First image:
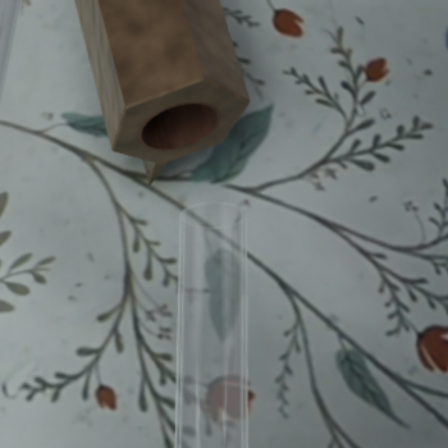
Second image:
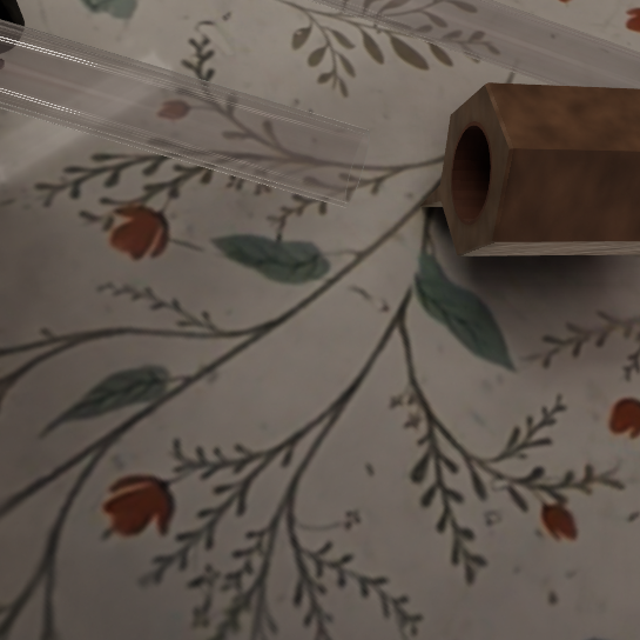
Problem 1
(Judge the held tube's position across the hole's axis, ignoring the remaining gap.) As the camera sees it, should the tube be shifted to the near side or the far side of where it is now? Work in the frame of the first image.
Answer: the far side

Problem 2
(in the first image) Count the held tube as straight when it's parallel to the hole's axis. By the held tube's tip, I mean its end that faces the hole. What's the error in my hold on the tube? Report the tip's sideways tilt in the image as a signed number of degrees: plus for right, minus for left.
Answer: 14.9°

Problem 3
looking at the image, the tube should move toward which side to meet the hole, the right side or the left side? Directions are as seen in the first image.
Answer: the left side

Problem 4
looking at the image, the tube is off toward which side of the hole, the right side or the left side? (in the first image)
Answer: the right side

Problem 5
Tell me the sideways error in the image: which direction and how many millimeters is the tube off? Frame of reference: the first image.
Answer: Right, 1.9 mm

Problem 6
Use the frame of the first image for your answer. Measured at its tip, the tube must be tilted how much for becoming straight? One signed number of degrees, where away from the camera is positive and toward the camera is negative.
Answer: -5.7°
